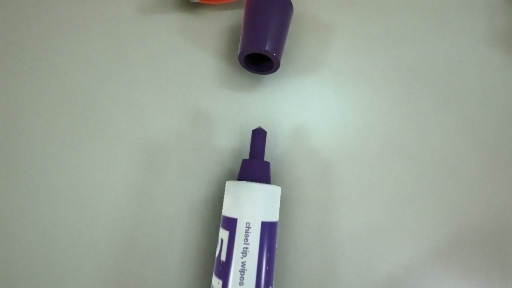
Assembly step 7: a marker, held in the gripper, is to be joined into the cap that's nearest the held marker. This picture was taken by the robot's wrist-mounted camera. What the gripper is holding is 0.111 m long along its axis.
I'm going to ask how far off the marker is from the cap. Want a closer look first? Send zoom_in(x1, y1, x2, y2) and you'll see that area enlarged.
zoom_in(160, 10, 410, 260)
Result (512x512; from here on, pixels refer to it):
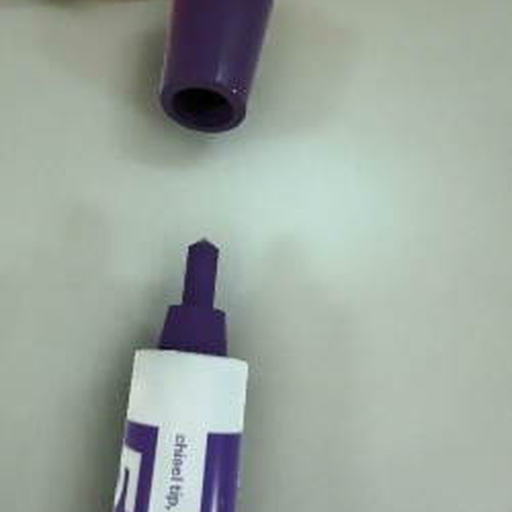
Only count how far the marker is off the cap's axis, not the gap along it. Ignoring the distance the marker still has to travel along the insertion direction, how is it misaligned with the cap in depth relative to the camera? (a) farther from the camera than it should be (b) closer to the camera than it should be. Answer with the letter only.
b
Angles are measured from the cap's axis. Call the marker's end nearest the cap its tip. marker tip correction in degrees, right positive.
4
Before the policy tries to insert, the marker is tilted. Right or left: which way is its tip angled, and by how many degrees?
Left, 4 degrees
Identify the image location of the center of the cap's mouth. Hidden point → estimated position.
[202, 108]
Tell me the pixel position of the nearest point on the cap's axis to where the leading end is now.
[177, 234]
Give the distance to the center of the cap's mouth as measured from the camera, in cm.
8.2 cm
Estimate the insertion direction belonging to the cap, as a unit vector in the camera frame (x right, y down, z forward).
[0.17, -0.96, 0.23]
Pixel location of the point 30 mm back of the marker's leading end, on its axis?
[183, 432]
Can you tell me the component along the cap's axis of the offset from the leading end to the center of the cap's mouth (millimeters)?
23.6 mm
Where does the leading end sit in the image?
[204, 237]
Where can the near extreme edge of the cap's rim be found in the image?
[205, 88]
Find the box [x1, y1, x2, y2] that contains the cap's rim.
[171, 87, 233, 127]
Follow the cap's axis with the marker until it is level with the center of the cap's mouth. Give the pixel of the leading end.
[227, 109]
